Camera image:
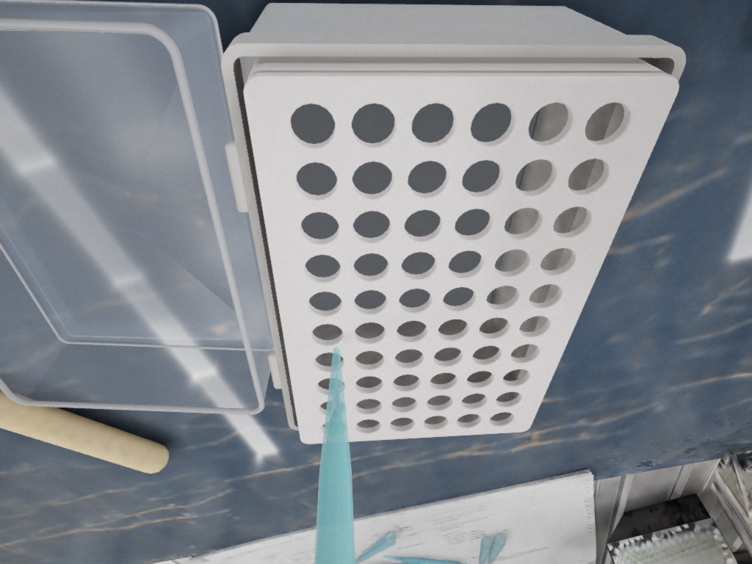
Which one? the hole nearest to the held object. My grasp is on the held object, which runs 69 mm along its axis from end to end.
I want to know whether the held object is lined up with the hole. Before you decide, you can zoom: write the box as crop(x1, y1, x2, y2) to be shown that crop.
crop(250, 300, 430, 480)
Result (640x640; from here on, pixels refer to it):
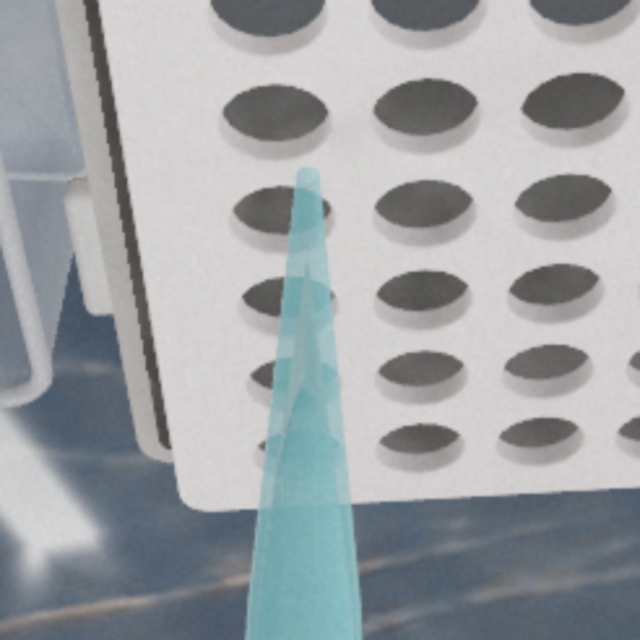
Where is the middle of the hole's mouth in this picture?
(275, 124)
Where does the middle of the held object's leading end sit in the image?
(308, 174)
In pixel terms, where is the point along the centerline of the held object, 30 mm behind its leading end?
(304, 585)
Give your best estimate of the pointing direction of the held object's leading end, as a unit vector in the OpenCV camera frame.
[-0.06, -0.64, 0.76]
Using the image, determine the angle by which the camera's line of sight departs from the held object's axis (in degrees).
48°
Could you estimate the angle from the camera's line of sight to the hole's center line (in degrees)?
47°
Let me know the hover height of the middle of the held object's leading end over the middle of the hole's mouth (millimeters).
2.7 mm
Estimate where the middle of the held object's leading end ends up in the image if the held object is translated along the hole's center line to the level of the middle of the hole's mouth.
(307, 144)
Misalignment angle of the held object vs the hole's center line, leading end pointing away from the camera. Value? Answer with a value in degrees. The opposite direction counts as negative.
0
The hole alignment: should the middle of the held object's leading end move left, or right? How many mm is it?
left, 2.3 mm
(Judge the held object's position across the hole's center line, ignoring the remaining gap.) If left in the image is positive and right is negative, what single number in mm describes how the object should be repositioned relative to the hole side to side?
+2.3 mm
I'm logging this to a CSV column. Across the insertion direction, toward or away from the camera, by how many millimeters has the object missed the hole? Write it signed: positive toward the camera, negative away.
-2.1
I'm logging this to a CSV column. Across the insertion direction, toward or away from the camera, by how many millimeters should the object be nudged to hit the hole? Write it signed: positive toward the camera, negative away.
2.1
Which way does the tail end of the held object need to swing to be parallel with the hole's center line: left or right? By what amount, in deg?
right, 1°
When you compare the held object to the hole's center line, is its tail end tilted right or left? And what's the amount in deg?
left, 1°
